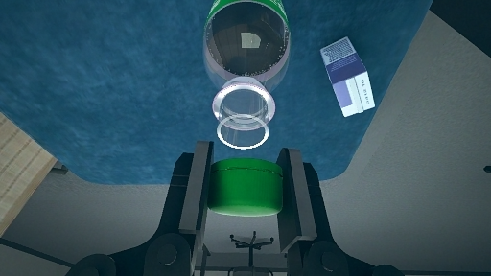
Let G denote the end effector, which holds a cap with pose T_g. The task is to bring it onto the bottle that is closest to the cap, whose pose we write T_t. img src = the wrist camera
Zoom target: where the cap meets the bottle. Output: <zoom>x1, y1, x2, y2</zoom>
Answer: <zoom>150, 90, 330, 270</zoom>
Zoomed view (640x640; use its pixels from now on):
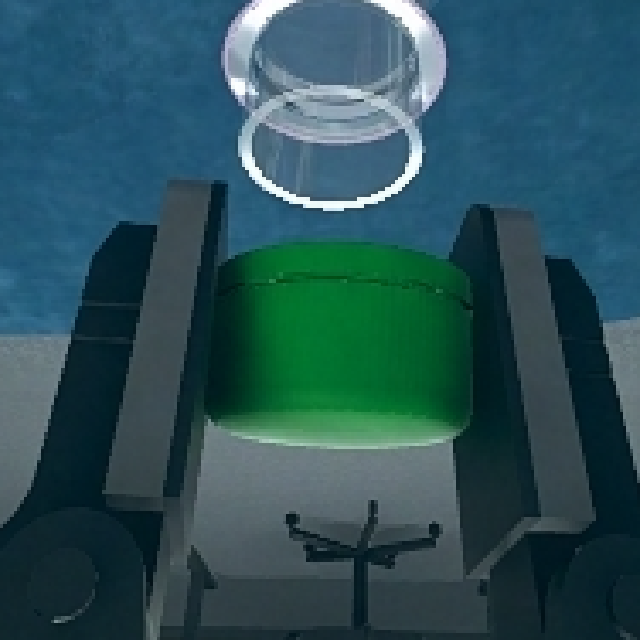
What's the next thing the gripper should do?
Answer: Swing the cap's tail end 15° nearer to the camera, pivoting on its leading end. Shift the cap 0.002 m to the left and 0.002 m nearer to the camera. Then slide it straight on.
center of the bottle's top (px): (330, 152)
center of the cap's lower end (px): (342, 285)
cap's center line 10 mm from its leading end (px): (339, 368)
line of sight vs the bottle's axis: 48°
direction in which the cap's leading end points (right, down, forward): [0.03, -0.90, 0.43]
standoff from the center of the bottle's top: 0.020 m
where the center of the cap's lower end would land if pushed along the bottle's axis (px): (345, 160)
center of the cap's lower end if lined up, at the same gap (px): (324, 277)
